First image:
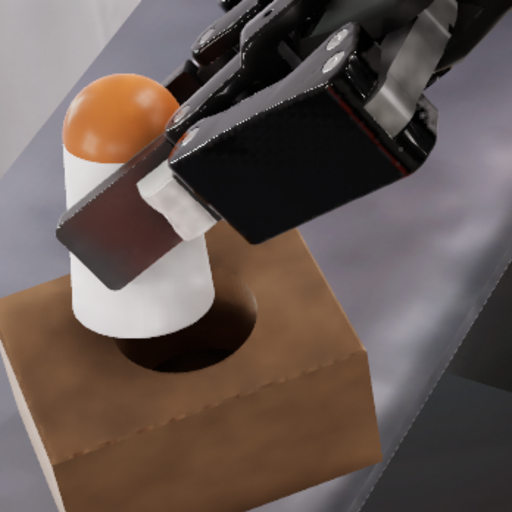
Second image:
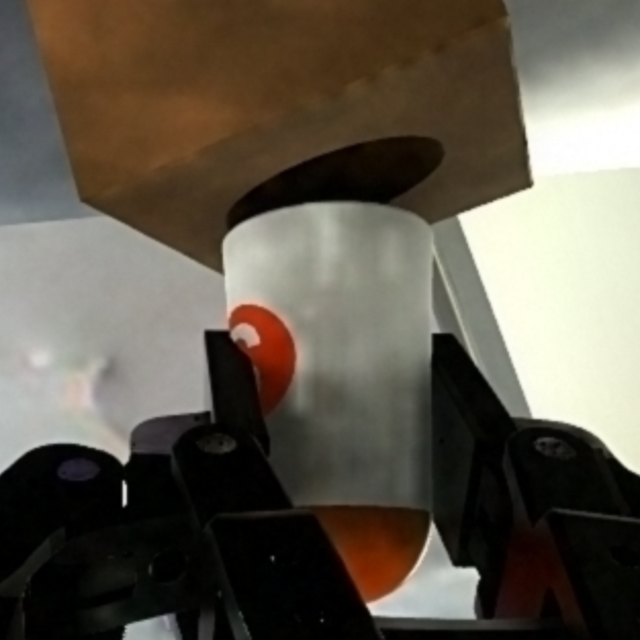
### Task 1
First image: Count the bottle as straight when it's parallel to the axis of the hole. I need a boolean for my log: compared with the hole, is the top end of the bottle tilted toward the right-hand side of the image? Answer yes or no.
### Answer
yes
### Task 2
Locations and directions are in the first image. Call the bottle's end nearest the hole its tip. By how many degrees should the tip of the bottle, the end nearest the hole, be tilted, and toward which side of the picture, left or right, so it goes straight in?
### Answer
6° to the right
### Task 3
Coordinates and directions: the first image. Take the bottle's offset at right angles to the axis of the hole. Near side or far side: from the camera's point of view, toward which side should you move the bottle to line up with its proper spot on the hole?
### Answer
Near side
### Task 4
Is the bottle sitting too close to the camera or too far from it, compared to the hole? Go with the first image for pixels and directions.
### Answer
Too far
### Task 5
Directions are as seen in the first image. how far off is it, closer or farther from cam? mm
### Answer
farther, 3.5 mm
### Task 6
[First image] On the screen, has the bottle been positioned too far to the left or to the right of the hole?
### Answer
It has been positioned too far to the left.
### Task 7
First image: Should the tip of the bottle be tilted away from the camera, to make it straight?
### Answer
Yes
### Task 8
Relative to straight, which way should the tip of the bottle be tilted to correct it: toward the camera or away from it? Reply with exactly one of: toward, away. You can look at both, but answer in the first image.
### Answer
away
